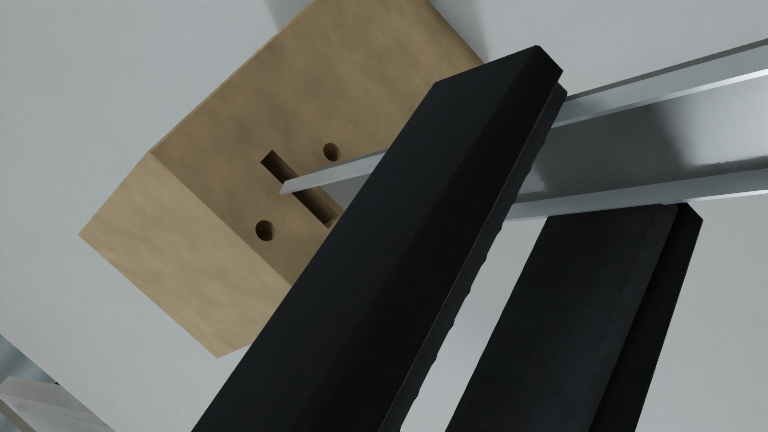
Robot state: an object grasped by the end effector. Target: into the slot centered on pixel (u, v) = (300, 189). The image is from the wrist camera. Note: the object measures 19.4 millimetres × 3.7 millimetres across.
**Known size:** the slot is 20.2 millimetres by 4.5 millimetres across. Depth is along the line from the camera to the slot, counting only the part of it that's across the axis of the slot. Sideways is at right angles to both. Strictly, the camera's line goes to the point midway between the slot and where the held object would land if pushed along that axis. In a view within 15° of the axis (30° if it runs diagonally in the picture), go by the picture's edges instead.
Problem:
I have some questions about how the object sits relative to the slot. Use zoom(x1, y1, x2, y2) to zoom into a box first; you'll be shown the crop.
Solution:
zoom(190, 100, 420, 330)
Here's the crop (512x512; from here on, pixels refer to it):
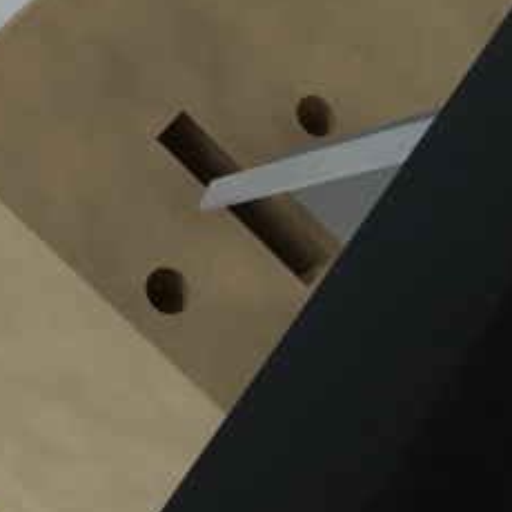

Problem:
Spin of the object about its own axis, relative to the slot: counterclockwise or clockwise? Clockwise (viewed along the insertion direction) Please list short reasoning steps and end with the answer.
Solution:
Across its leading end, its midline runs from [283, 260] to [299, 226]
Matched to the slot, that would run from [279, 256] to [304, 229]
So it's rolled about 17° counterclockwise
Answer: Counterclockwise

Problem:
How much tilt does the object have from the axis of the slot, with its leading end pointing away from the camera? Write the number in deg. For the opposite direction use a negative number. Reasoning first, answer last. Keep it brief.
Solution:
Leading end at [291, 243]
10 mm back along its center line: [345, 232]
If it were straight, that would be at [347, 206]
The difference has a component of 14.8 px toward the camera
At about 8.99 px/mm, that's 14.8 / 8.99 = 1.6 mm
Its rear end leans asin(1.6 / 10) = 9° that way, so its leading end points away from the camera
Answer: 9

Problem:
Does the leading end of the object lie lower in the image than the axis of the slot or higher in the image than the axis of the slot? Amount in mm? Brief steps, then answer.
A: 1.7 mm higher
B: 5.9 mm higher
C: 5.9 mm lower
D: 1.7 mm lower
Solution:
Leading end at [291, 243], slot at [245, 199]
Gap along the axis ≈ 5.3 mm
Pushed straight in, it lands at [264, 260]
Its miss has a component of 61.5 px down in the image
Scale that way ≈ 10.51 px/mm
Offset = 61.5 / 10.51 = 5.9 mm
Answer: C

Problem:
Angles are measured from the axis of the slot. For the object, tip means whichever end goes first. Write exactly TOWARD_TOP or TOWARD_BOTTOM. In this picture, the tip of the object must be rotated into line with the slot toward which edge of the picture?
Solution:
TOWARD_BOTTOM
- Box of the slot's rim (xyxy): [156, 110, 331, 287]
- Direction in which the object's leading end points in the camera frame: [-0.54, 0.08, 0.84]
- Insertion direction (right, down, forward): [-0.56, 0.31, 0.77]
